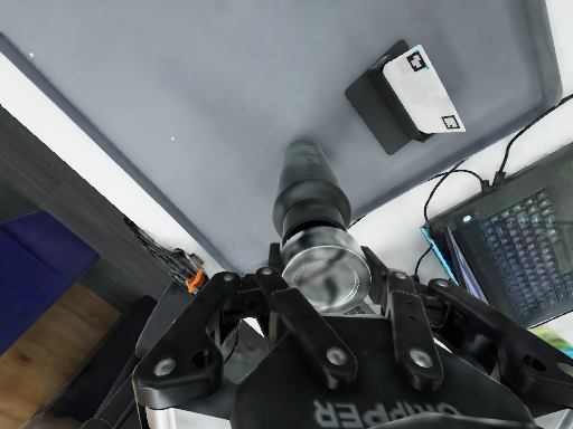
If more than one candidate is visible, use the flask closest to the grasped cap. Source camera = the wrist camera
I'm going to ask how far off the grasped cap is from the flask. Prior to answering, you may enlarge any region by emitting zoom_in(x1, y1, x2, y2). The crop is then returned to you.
zoom_in(270, 170, 410, 310)
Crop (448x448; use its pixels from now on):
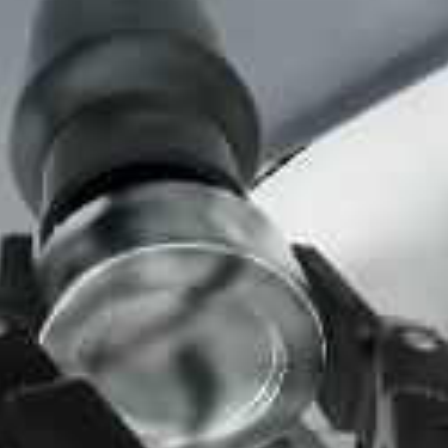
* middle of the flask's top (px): [148, 245]
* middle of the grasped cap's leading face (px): [161, 295]
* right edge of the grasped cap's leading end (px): [295, 273]
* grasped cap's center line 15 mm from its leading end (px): [172, 344]
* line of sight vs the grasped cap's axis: 39 deg
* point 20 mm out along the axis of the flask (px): [156, 302]
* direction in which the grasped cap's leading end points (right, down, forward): [-0.02, -0.45, 0.89]
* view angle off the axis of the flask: 35 deg
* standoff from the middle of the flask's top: 1.26 cm
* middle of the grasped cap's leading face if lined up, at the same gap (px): [153, 279]
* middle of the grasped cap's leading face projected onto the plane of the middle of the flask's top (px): [155, 261]
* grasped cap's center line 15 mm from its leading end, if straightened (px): [169, 344]
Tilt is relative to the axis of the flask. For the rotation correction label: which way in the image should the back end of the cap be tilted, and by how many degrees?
Left, 3°
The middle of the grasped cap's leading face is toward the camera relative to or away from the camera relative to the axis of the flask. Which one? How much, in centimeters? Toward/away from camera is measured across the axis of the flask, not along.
0.45 cm away
